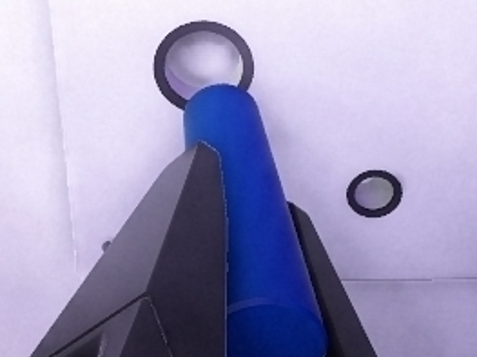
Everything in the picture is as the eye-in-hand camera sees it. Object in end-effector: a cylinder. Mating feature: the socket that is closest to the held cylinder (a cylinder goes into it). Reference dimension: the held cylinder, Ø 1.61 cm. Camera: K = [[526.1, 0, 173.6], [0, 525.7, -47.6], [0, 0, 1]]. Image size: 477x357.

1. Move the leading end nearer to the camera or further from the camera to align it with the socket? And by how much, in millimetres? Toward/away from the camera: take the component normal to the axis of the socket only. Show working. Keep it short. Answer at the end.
Leading end at [221, 116], socket at [203, 68]
Gap along the axis ≈ 5.2 mm
Pushed straight in, it lands at [219, 104]
Its miss has a component of 36.4 px further from the camera
Scale that way ≈ 4.2 px/mm
Offset = 36.4 / 4.2 = 8.7 mm
Answer: Nearer, 8.7 mm
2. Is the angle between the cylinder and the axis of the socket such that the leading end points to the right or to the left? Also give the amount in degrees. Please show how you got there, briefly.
Leading end at [221, 116]
30 mm back along its center line: [240, 228]
If it were straight, that would be at [230, 216]
The difference has a component of 9.9 px to the right
At about 6.43 px/mm, that's 9.9 / 6.43 = 1.5 mm
Its back end leans asin(1.5 / 30) = 3° that way, so its leading end points to the left
Answer: Left, 3°
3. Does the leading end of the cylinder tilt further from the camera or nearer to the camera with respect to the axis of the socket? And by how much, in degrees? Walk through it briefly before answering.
Leading end at [221, 116]
30 mm back along its center line: [240, 228]
If it were straight, that would be at [230, 216]
The difference has a component of 12.9 px further from the camera
At about 5.56 px/mm, that's 12.9 / 5.56 = 2.3 mm
Its back end leans asin(2.3 / 30) = 4° that way, so its leading end points nearer to the camera
Answer: Nearer, 4°
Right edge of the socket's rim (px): [243, 66]
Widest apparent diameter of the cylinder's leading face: 76 px
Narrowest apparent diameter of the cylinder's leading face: 66 px
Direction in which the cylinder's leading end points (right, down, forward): [-0.02, -0.29, 0.96]
